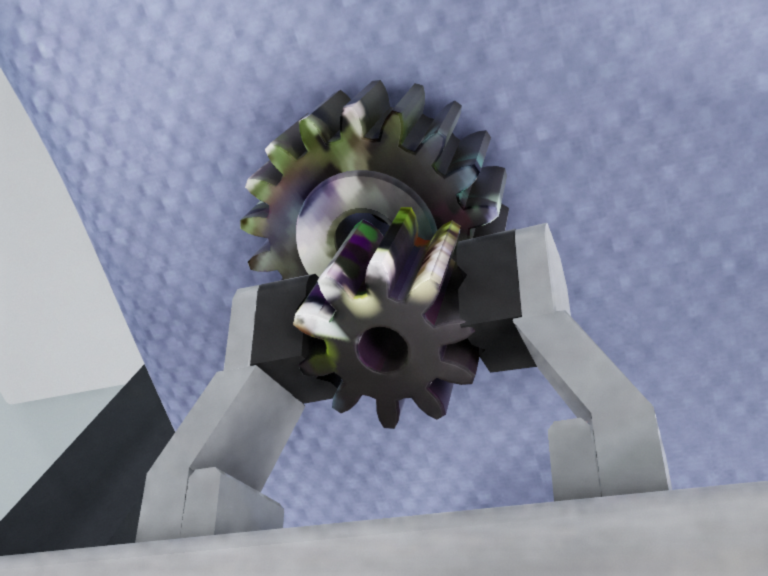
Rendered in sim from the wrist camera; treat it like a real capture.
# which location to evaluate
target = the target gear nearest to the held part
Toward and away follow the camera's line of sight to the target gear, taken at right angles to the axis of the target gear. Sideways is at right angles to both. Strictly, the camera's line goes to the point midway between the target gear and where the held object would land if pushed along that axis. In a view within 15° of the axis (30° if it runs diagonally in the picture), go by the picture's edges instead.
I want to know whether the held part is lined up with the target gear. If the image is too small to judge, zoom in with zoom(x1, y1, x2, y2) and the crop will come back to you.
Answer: zoom(220, 110, 590, 480)
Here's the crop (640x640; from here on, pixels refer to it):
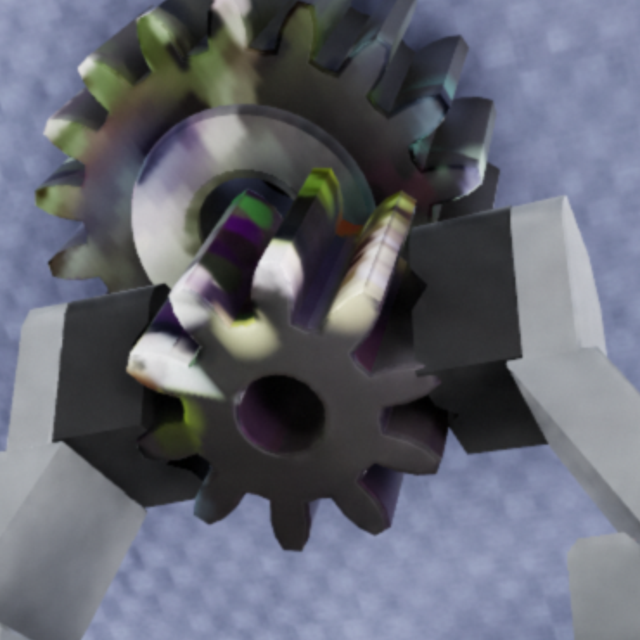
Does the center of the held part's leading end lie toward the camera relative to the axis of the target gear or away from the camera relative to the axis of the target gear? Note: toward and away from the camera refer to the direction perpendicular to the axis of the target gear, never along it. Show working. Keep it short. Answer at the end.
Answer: Leading end at (330, 300), target gear at (249, 232)
Gap along the axis ≈ 2.5 mm
Pushed straight on, it lands at (334, 290)
Its miss has a component of 13.8 px away from the camera
Scale that way ≈ 8.31 px/mm
Offset = 13.8 / 8.31 = 1.7 mm
So: away
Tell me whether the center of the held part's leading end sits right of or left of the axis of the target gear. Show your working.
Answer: Leading end at (330, 300), target gear at (249, 232)
Gap along the axis ≈ 2.5 mm
Pushed straight on, it lands at (334, 290)
Its miss has a component of 102.0 px right
Scale that way ≈ 9.26 px/mm
Offset = 102.0 / 9.26 = 11.0 mm
So: right
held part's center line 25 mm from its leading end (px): (280, 415)
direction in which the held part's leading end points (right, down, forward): [0.21, -0.42, 0.88]
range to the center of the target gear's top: 14.7 cm
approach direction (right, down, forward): [0.20, -0.43, 0.88]
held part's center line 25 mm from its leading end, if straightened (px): (283, 416)
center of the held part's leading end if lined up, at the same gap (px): (244, 241)
